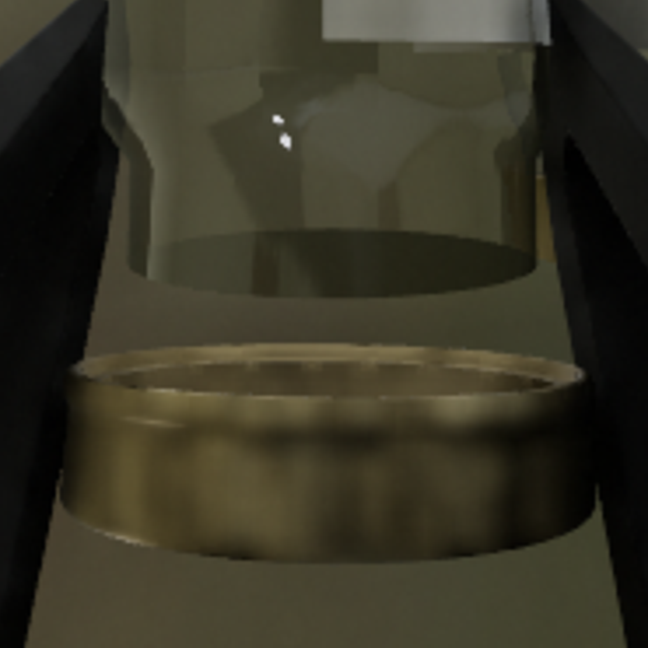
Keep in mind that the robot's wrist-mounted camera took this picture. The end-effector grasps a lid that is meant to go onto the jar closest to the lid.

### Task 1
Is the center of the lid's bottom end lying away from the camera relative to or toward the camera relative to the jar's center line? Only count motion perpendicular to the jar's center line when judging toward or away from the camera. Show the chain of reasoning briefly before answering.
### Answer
Leading end at (328, 365), jar at (332, 258)
Gap along the axis ≈ 7.8 mm
Pushed straight on, it lands at (329, 269)
Its miss has a component of 10.9 px toward the camera
Scale that way ≈ 1.77 px/mm
Offset = 10.9 / 1.77 = 6.2 mm
Answer: toward
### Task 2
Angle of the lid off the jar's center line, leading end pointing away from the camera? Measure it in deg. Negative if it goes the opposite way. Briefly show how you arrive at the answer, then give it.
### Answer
Leading end at (328, 365)
10 mm back along its center line: (327, 502)
If it were straight, that would be at (328, 497)
The difference has a component of 6.2 px toward the camera
At about 4.43 px/mm, that's 6.2 / 4.43 = 1.4 mm
Its back end leans asin(1.4 / 10) = 8° that way, so its leading end points away from the camera
Answer: 8
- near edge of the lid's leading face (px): (328, 398)
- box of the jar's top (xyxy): [126, 229, 537, 300]
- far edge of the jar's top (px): (332, 229)
